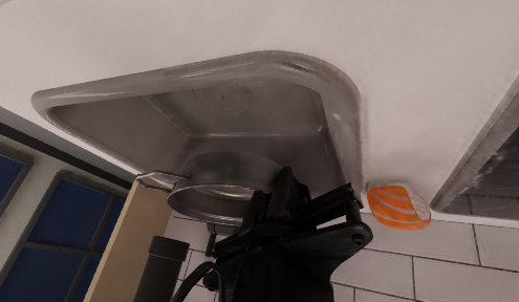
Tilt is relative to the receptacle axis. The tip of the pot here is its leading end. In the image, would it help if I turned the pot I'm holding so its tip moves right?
Yes

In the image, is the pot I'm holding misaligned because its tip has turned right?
No

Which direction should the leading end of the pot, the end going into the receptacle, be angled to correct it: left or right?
right

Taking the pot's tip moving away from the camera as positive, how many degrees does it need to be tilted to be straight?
-6.7°

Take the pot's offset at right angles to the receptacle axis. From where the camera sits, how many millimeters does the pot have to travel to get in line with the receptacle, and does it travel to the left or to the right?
30.5 mm, to the left
